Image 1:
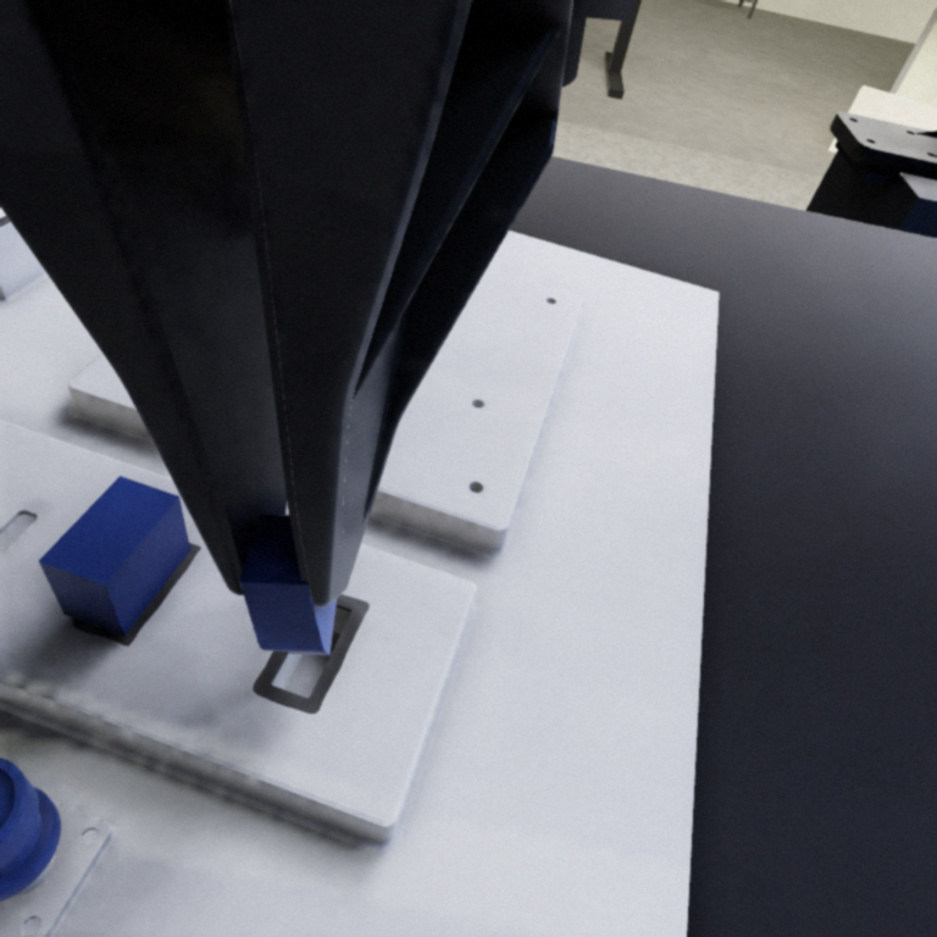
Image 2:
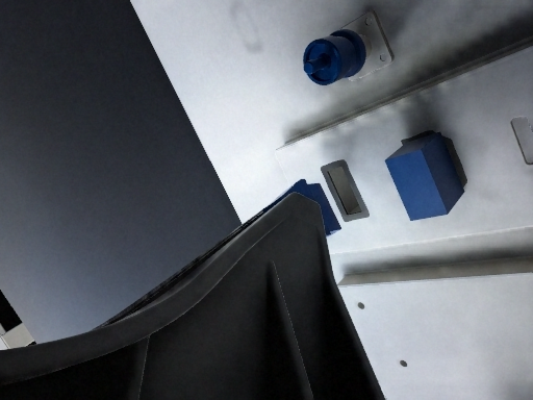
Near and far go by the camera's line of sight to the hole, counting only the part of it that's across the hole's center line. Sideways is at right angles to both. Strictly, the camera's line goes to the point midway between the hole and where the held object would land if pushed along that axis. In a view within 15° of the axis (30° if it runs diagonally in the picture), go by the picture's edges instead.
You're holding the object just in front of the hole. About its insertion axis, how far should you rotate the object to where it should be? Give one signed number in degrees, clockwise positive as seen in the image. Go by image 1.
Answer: +16°
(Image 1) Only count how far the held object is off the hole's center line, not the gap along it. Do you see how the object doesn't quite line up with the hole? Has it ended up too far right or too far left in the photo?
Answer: It's ended up too far right.
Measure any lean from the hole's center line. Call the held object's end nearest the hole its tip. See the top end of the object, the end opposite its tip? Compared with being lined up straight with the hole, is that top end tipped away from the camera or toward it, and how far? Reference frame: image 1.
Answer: Toward the camera, 17 degrees.
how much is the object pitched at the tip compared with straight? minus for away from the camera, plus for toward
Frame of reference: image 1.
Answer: -17°
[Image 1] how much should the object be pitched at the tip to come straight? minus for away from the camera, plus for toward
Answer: +17°
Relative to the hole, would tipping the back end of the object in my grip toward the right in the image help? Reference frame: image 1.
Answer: Yes
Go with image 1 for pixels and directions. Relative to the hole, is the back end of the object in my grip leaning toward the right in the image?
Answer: No
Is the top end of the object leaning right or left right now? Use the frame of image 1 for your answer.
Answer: Left
